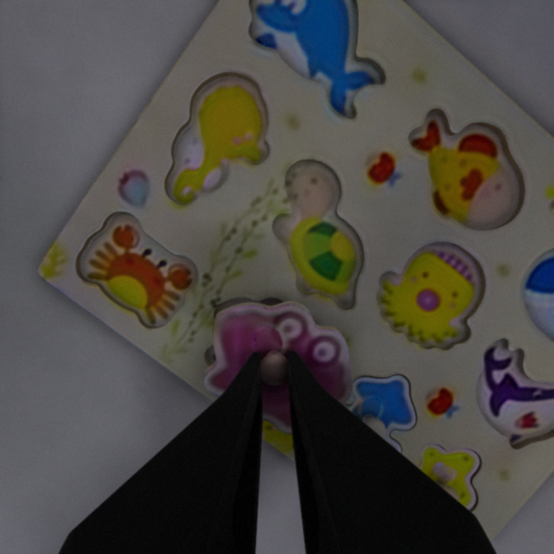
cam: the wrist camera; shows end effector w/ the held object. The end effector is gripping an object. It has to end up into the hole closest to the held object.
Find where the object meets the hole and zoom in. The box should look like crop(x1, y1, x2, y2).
crop(160, 260, 420, 520)
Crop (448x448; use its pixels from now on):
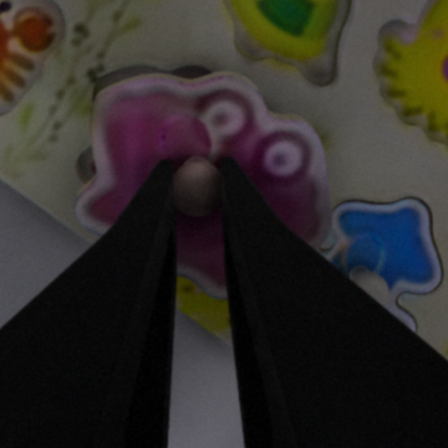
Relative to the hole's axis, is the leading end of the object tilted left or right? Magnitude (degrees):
left, 1 degree
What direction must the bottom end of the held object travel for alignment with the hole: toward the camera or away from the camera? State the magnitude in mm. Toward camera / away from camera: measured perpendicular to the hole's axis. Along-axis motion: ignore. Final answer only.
away, 5.9 mm
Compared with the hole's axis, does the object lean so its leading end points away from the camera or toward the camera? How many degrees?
toward, 5 degrees
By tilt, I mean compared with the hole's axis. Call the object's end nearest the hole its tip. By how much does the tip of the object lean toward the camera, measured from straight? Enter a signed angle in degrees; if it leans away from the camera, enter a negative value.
5°
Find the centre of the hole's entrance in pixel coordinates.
(177, 149)
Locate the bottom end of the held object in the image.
(205, 176)
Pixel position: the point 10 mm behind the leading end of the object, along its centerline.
(207, 198)
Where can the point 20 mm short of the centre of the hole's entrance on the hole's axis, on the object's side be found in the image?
(175, 173)
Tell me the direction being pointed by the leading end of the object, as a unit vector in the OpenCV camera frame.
[-0.04, -0.19, 0.98]
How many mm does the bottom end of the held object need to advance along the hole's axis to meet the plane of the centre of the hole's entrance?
35.9 mm
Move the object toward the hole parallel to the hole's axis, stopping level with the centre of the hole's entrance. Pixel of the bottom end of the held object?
(202, 131)
